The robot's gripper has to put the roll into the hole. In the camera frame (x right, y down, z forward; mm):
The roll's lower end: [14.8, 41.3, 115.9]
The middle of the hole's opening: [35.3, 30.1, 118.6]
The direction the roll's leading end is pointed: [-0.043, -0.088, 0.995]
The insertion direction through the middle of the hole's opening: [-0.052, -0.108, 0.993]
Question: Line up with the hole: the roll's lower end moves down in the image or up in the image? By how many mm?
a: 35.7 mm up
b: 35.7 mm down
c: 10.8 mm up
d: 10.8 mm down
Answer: c
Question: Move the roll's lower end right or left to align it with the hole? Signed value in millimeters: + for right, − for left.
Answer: 20.6
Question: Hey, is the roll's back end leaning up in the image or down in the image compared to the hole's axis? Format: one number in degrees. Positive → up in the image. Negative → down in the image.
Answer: 1
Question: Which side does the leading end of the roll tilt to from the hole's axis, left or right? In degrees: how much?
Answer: Right, 1°
